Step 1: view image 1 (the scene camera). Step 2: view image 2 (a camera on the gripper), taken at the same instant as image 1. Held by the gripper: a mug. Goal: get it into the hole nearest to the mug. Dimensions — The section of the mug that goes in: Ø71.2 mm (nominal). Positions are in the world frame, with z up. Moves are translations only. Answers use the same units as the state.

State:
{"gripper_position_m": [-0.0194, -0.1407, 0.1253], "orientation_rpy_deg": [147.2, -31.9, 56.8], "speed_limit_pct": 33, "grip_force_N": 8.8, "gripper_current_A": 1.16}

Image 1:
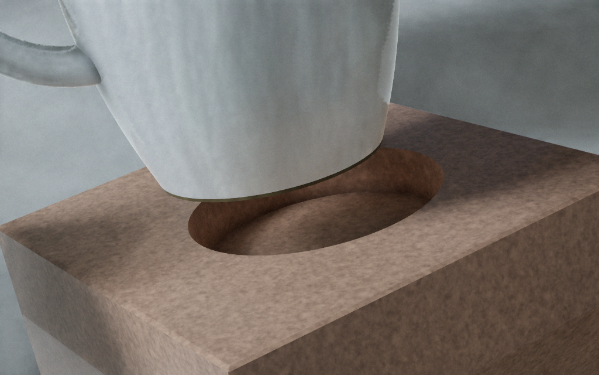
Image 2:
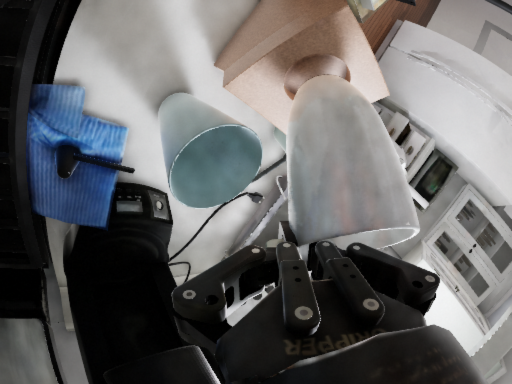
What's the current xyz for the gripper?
[-0.0194, -0.1407, 0.1253]
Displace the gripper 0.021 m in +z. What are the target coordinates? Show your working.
Now at [-0.0194, -0.1407, 0.1253]
Move by [0.0000, 0.0000, 0.0210]
x: -0.0194 + 0.0000 = -0.0194
y: -0.1407 + 0.0000 = -0.1407
z: 0.1253 + 0.0210 = 0.1463
Answer: [-0.0194, -0.1407, 0.1463]
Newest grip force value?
8.8 N
